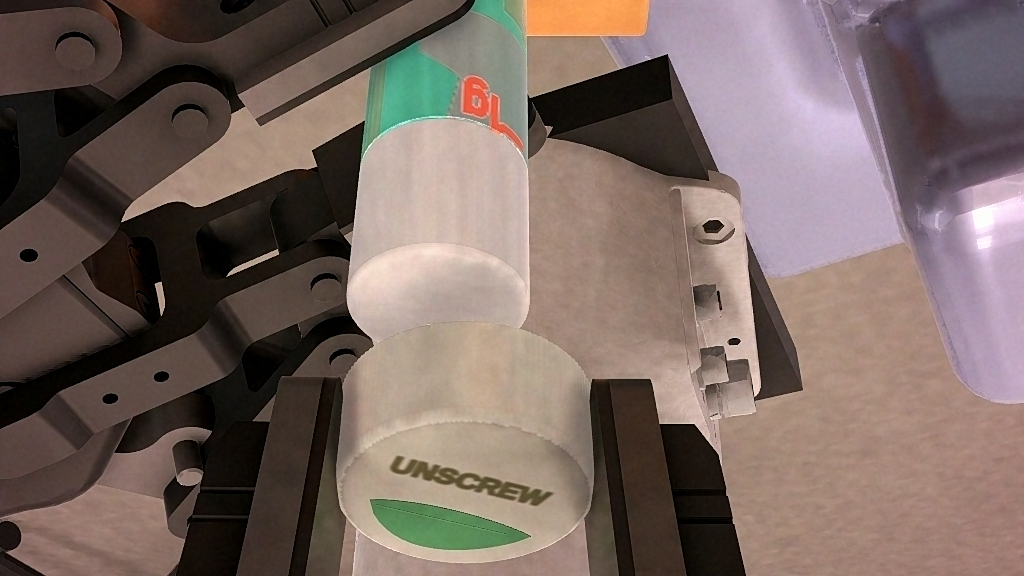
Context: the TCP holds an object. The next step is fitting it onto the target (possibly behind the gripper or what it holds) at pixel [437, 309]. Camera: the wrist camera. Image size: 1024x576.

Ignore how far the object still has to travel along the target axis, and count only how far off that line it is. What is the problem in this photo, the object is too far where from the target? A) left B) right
B
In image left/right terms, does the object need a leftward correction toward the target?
Yes
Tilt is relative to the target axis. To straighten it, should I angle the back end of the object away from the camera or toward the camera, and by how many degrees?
Away from the camera, 5.4 degrees
